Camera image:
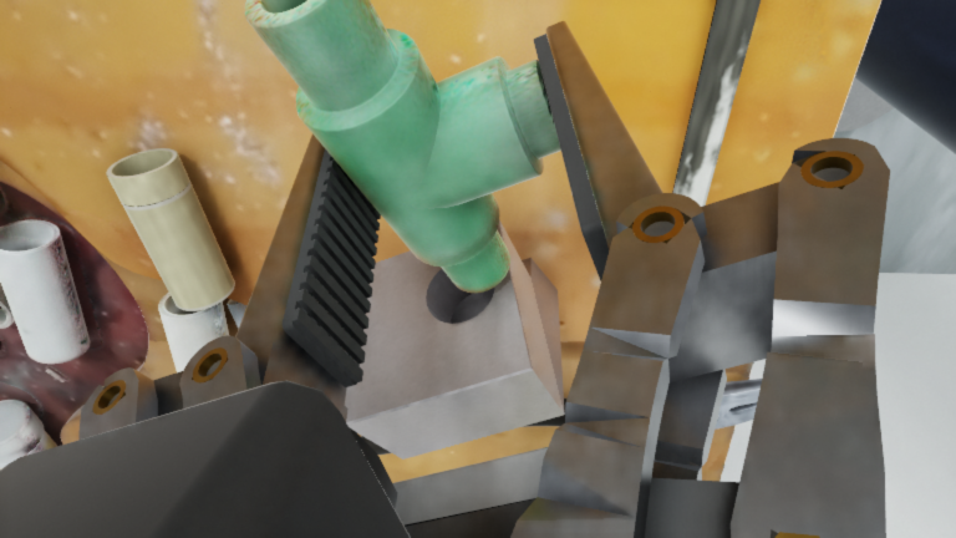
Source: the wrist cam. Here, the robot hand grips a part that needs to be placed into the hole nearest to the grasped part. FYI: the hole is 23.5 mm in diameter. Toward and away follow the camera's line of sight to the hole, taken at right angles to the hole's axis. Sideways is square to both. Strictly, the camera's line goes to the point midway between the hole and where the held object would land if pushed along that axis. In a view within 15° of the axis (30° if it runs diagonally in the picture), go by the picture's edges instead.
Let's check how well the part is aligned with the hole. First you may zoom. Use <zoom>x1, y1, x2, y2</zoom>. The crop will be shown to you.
<zoom>320, 50, 660, 390</zoom>
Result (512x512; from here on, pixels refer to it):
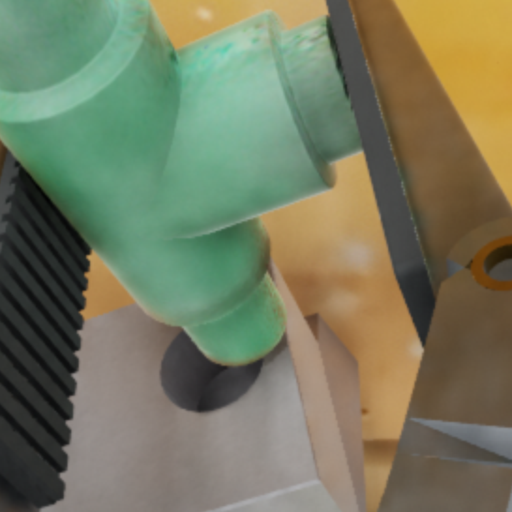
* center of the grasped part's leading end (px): (241, 323)
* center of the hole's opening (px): (211, 362)
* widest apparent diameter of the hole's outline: 112 px
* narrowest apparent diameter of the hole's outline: 88 px
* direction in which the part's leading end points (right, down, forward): [0.32, 0.46, 0.83]
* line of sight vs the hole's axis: 37 degrees
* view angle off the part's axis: 35 degrees
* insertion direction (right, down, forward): [0.34, 0.51, 0.79]
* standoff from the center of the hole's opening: 5 mm
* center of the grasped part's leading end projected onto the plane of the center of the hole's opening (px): (249, 337)
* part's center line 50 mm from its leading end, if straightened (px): (136, 162)
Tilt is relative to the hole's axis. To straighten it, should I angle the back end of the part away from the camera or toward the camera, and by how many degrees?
Away from the camera, 4 degrees
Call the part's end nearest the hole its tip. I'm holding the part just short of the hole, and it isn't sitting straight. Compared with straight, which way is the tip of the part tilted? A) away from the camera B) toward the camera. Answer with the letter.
A
